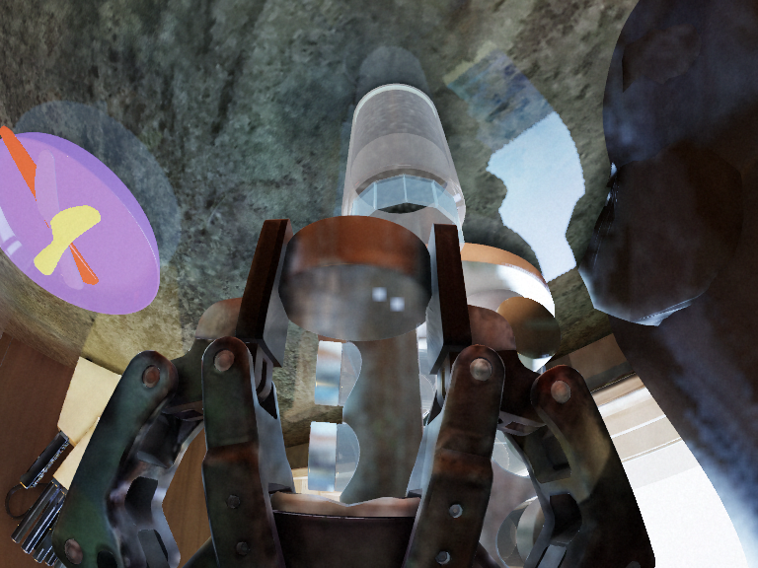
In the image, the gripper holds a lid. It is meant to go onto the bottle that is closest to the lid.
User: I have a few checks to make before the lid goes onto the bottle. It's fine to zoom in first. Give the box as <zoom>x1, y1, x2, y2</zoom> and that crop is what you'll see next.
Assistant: <zoom>160, 60, 520, 420</zoom>
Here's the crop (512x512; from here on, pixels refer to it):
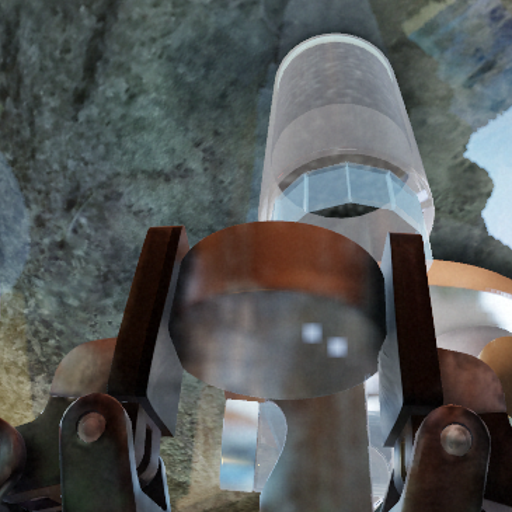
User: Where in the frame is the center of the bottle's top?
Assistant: (350, 263)
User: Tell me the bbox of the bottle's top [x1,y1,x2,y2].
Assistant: [266, 198, 432, 316]
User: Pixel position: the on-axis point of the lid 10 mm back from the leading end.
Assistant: (278, 331)
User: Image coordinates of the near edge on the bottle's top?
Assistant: (353, 197)
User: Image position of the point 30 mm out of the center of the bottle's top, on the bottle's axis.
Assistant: (357, 380)
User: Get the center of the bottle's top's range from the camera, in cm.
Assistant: 11.4 cm
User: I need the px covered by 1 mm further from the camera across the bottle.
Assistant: 3.2
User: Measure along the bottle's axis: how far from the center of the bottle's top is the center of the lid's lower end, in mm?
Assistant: 9.0 mm
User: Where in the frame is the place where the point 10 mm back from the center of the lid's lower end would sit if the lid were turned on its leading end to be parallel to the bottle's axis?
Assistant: (278, 328)
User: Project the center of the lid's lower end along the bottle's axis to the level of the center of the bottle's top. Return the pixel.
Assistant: (282, 259)
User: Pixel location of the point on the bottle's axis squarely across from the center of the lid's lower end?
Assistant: (352, 294)
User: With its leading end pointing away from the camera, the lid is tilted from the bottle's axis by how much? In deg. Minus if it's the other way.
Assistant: -6
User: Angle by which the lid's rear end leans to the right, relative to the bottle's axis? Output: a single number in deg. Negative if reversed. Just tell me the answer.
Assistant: -1
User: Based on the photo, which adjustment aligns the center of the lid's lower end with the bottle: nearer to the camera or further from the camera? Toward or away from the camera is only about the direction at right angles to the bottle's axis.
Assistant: Further
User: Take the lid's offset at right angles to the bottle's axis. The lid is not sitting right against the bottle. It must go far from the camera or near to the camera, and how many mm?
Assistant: Far from the camera, by 1.6 mm.
